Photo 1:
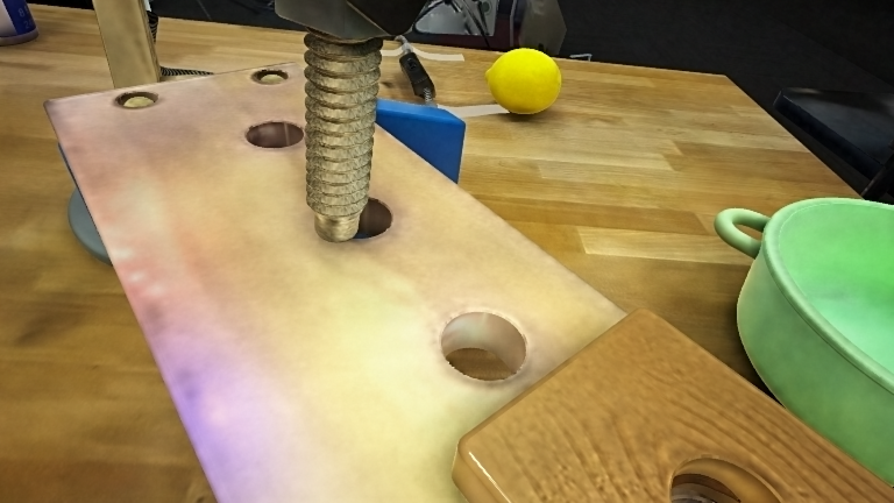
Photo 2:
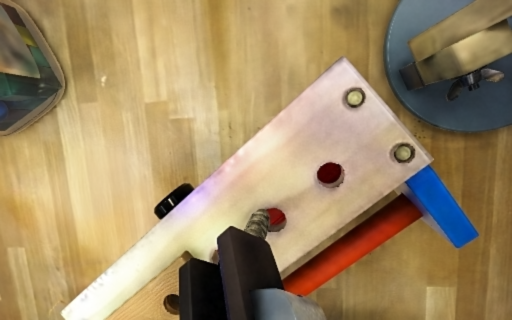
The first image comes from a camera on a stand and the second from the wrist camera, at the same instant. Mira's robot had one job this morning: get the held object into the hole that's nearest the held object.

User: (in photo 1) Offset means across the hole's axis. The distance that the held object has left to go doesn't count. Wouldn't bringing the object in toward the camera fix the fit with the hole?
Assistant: No
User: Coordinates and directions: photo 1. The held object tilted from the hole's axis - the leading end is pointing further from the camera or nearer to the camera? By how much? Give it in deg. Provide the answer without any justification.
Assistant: 3° further
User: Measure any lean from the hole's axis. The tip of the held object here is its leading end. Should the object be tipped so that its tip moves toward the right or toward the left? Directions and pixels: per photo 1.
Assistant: Its tip should move toward the right.
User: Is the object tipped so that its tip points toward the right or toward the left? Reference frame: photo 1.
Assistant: Its tip points toward the left.
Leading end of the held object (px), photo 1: (336,229)
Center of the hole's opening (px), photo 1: (358,216)
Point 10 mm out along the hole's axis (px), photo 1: (357,175)
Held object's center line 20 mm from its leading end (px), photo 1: (339,143)
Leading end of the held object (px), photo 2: (262,215)
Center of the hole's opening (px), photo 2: (273,220)
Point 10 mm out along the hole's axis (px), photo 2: (271,227)
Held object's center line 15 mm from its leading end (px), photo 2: (257,227)
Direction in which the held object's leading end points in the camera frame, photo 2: [0.20, -0.23, 0.95]
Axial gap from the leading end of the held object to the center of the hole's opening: 0.9 mm
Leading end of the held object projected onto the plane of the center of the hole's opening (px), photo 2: (262,214)
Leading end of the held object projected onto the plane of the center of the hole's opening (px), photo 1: (336,233)
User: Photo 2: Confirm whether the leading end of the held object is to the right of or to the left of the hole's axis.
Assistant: Left
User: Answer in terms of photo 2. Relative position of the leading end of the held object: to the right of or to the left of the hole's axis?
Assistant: Left
